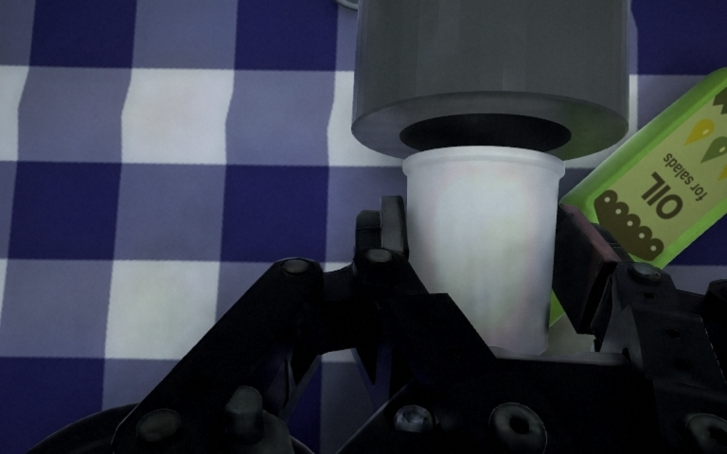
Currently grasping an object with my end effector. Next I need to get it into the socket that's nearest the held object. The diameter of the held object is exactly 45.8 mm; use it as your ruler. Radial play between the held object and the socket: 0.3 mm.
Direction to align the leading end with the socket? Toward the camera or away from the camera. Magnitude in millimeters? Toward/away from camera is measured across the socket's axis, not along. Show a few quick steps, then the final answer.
Leading end at (481, 165), socket at (482, 139)
Gap along the axis ≈ 5.8 mm
Pushed straight in, it lands at (482, 146)
Its miss has a component of 7.2 px away from the camera
Scale that way ≈ 0.91 px/mm
Offset = 7.2 / 0.91 = 7.9 mm
So: toward, 7.9 mm
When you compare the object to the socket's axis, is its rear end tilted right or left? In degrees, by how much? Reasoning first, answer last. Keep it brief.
Leading end at (481, 165)
30 mm back along its center line: (477, 268)
If it were straight, that would be at (478, 268)
The difference has a component of 0.7 px left
At about 3.58 px/mm, that's 0.7 / 3.58 = 0.2 mm
Its rear end leans asin(0.2 / 30) = 0° that way
So: 0°
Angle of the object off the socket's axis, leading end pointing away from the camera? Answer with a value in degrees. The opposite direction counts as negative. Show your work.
If it were straight, the object would be seen about 77° from end-on
It's seen about 77° from end-on
Its rear end leans 77 - 77 = 0°
So: 0
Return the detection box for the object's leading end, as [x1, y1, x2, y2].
[403, 145, 564, 181]
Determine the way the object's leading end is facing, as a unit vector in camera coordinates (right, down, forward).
[0.06, -0.99, 0.11]
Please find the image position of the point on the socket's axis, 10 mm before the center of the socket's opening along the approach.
(481, 174)
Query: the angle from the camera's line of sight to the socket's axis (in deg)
75°
